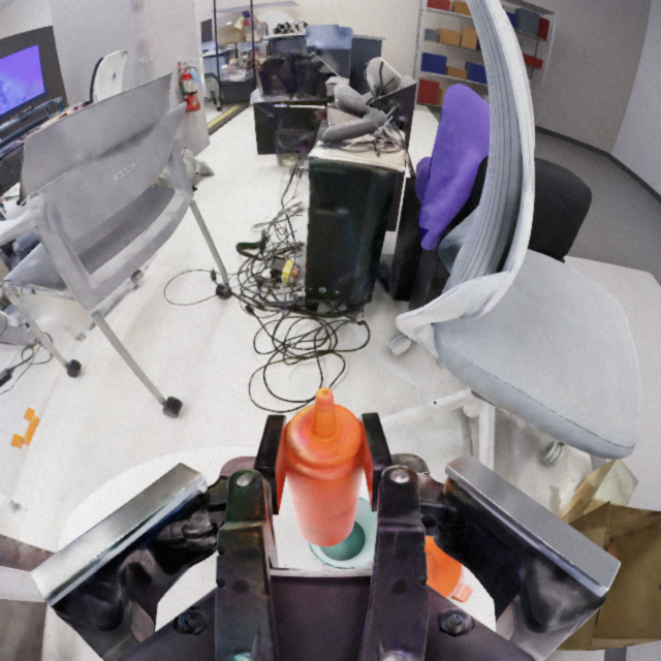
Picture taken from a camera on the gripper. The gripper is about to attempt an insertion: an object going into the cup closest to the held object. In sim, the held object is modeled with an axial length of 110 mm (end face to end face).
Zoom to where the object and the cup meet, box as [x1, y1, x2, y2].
[220, 400, 460, 640]
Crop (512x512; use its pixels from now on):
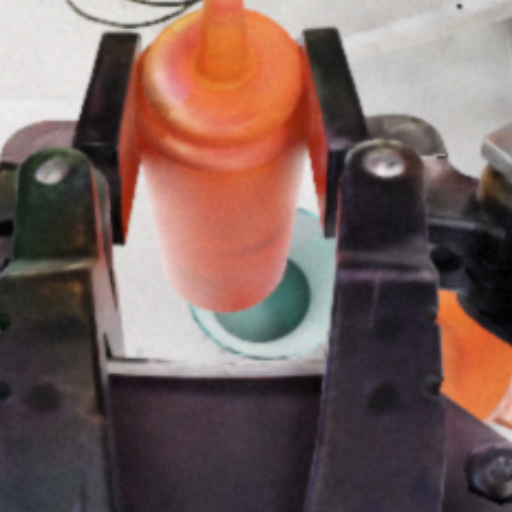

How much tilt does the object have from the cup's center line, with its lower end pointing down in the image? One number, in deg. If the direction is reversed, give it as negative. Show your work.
Lower end at (224, 256)
50 mm back along its center line: (228, 189)
If it were straight, that would be at (225, 225)
The difference has a component of 36.7 px up in the image
At about 4.39 px/mm, that's 36.7 / 4.39 = 8.4 mm
Its tail end leans asin(8.4 / 50) = 10° that way, so its lower end points down in the image
Final answer: 10

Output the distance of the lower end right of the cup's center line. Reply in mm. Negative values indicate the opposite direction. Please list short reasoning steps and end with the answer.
Lower end at (224, 256), cup at (271, 281)
Gap along the axis ≈ 4.7 mm
Pushed straight in, it lands at (224, 258)
Its miss has a component of 47.4 px left
Scale that way ≈ 3.58 px/mm
Offset = 47.4 / 3.58 = 13.2 mm
Final answer: -13.2

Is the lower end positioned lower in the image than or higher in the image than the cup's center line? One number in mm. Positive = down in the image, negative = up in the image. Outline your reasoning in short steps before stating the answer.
Lower end at (224, 256), cup at (271, 281)
Gap along the axis ≈ 4.7 mm
Pushed straight in, it lands at (224, 258)
Its miss has a component of 22.5 px up in the image
Scale that way ≈ 3.35 px/mm
Offset = 22.5 / 3.35 = 6.7 mm
Final answer: -6.7
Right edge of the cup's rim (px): (354, 277)
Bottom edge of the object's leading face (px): (224, 313)
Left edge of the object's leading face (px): (162, 254)
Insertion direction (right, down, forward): [-0.02, 0.65, 0.76]
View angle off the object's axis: 18°
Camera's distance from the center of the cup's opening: 21.2 cm
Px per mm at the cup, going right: 3.6
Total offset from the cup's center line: 14.8 mm
